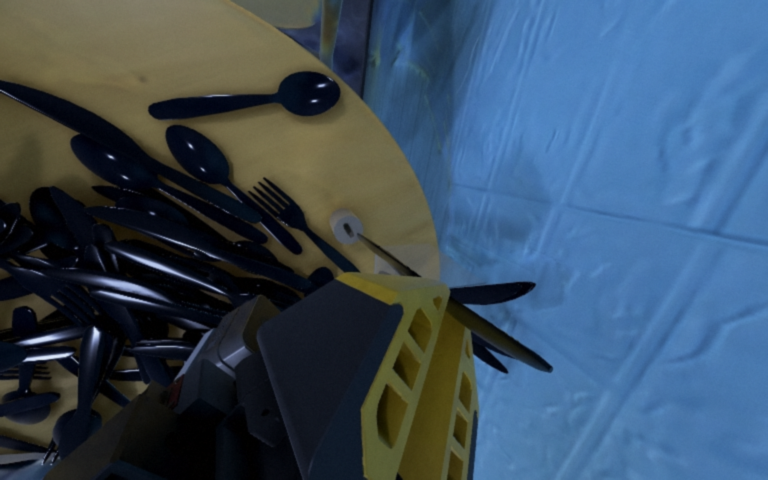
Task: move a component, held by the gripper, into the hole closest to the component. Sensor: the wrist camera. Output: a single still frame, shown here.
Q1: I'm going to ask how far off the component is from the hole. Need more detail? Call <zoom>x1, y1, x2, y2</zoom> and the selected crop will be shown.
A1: <zoom>300, 210, 400, 310</zoom>
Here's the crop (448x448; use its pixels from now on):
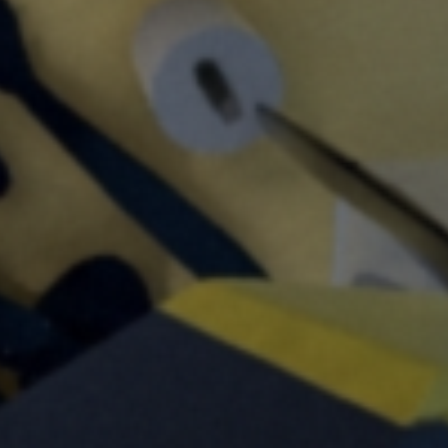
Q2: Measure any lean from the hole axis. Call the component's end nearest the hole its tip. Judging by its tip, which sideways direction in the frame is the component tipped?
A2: Left
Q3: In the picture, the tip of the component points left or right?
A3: left
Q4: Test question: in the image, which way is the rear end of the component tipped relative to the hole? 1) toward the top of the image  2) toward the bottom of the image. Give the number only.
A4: 1
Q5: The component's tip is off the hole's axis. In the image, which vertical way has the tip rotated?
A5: Down
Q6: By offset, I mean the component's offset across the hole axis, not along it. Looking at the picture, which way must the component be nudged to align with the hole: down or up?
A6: Up
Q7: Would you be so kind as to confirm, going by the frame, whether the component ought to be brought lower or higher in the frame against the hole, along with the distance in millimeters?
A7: Higher, 2.6 mm
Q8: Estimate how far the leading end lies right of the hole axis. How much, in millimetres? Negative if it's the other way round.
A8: 6.5
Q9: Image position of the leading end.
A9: (263, 119)
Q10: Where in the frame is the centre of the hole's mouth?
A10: (218, 91)
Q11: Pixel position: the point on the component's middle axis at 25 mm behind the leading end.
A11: (307, 152)
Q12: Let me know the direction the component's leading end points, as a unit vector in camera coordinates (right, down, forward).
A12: [-0.41, -0.24, 0.88]
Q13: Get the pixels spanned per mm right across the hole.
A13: 4.9
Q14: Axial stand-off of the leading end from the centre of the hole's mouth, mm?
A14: Hard to tell at this size: probably 9 to 32 mm. A closer look would help.
